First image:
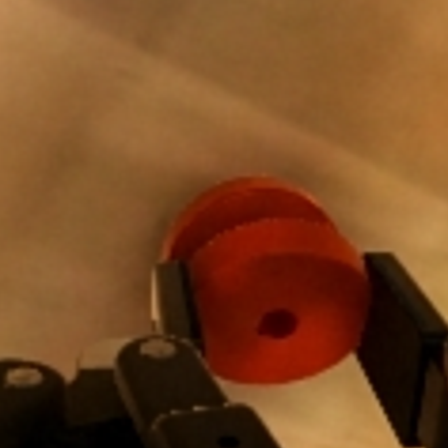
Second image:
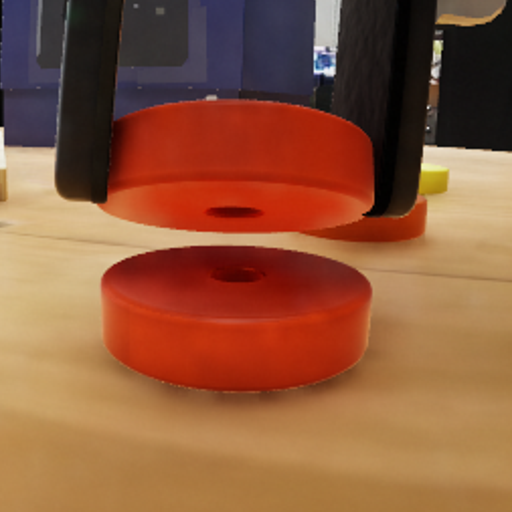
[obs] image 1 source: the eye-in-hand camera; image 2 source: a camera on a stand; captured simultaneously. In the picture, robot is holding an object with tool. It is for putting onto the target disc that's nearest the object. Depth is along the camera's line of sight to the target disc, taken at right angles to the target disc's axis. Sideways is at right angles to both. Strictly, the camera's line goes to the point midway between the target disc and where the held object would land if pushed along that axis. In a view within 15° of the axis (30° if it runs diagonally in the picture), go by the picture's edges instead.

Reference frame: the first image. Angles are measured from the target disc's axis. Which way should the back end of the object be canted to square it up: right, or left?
It should be canted right.
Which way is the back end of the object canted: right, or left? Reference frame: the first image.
It's canted left.
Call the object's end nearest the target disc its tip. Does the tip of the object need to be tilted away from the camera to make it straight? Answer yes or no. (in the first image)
yes
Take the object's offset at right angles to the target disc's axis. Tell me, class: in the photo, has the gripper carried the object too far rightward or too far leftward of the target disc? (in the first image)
It has carried it too far rightward.
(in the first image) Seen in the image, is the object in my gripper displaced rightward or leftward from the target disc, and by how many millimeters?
Rightward, 1 mm
